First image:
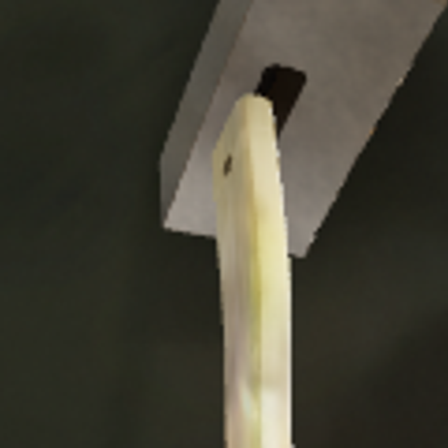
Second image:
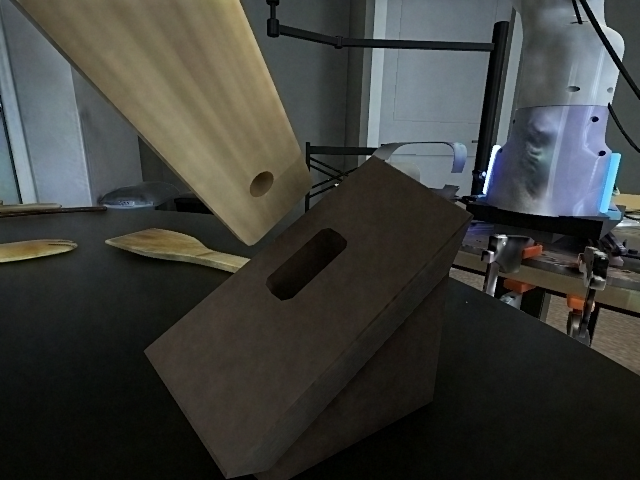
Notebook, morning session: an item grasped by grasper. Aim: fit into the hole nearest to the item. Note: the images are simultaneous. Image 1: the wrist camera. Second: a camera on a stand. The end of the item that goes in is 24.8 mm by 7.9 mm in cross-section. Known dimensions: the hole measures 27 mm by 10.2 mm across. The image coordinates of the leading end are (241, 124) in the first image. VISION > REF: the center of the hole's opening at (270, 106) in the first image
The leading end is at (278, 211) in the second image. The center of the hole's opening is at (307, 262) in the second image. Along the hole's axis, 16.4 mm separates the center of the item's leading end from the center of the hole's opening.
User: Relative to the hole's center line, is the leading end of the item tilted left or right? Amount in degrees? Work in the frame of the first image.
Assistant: 2.8 degrees right
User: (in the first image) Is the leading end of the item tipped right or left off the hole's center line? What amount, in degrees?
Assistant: 2.8 degrees right
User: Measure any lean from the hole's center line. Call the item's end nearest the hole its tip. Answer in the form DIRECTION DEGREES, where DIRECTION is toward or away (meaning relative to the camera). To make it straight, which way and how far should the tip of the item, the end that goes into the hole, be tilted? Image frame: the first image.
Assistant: away 9.0
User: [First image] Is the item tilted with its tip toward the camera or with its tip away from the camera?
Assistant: It's tilted 9.0° with its tip toward the camera.
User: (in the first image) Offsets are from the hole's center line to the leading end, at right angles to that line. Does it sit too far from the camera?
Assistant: No.
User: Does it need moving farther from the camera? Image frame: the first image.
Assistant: Yes.
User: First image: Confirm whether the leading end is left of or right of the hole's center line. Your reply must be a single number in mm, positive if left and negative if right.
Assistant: 7.4
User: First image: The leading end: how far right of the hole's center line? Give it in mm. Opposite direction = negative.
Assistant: -7.4
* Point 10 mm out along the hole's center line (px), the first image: (274, 125)
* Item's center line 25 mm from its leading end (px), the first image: (244, 189)
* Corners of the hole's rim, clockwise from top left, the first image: (268, 61), (310, 72), (273, 150), (233, 140)
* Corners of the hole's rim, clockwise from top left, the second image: (261, 283), (327, 224), (351, 242), (284, 306)
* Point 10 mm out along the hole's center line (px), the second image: (301, 245)
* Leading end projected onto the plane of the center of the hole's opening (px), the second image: (290, 243)
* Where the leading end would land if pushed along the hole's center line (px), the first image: (236, 94)
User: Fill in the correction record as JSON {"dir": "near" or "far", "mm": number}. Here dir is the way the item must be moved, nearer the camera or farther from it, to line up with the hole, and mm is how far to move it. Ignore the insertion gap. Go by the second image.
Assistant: {"dir": "near", "mm": 8.4}
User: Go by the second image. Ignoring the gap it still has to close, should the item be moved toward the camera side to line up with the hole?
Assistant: Yes
